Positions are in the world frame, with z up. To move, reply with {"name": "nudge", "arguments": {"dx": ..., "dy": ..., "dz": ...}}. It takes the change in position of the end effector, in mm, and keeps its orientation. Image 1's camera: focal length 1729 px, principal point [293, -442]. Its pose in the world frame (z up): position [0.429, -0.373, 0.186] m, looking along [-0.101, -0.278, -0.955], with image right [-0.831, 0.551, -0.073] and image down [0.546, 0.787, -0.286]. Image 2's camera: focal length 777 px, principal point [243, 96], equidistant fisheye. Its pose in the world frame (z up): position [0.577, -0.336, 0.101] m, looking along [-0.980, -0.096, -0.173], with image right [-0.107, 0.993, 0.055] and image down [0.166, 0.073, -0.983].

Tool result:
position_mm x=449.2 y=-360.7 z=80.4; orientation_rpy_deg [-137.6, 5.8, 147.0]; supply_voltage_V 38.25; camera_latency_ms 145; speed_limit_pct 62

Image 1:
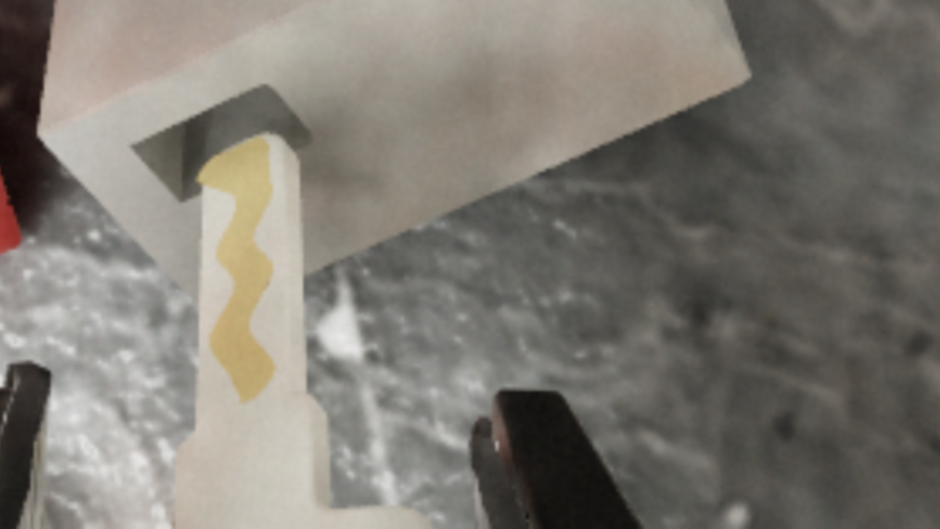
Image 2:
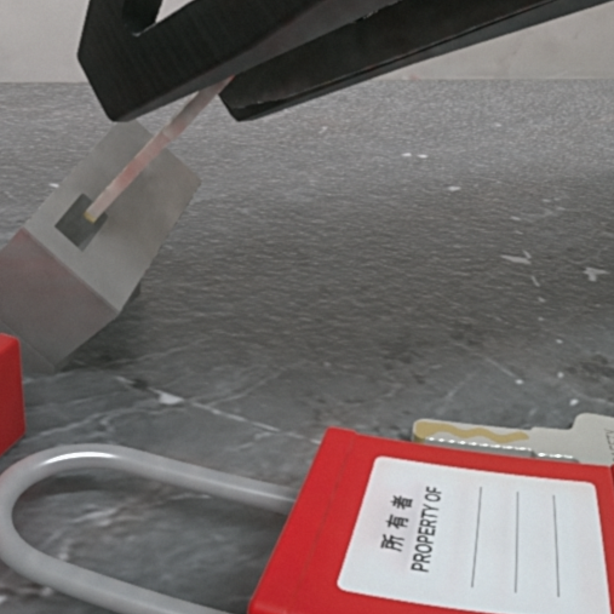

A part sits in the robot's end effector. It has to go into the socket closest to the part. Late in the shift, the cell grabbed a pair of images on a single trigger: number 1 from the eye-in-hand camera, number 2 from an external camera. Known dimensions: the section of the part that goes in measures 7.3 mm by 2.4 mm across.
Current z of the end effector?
80.4
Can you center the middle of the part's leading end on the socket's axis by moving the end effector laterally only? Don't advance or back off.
{"name": "nudge", "arguments": {"dx": 1.8, "dy": -0.6, "dz": -0.3}}
